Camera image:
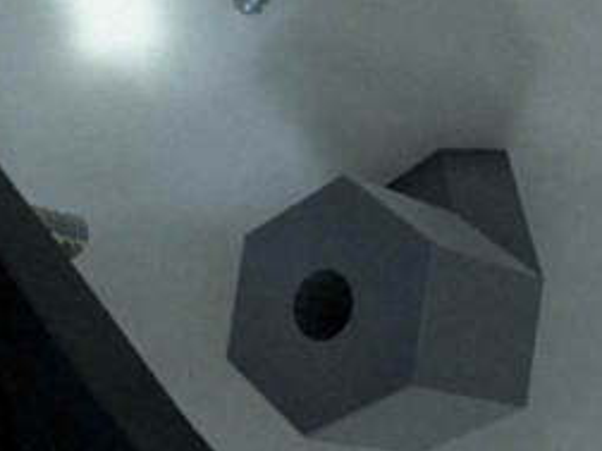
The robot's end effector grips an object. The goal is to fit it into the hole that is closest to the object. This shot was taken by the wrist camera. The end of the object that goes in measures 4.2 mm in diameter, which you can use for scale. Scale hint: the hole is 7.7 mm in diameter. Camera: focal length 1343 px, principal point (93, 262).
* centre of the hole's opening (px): (322, 304)
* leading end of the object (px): (80, 238)
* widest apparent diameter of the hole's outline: 73 px
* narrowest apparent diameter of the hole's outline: 59 px
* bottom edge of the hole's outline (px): (313, 340)
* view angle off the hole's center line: 37 degrees
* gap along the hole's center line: 28.0 mm
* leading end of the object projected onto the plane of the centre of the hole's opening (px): (266, 285)
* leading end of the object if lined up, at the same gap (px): (136, 258)
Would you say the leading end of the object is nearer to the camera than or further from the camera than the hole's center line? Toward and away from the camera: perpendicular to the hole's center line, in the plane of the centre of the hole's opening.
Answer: further
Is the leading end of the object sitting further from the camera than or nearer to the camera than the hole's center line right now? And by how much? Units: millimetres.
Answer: further, 7.9 mm
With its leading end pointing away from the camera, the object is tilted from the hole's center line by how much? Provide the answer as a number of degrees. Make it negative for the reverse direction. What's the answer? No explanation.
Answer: 0
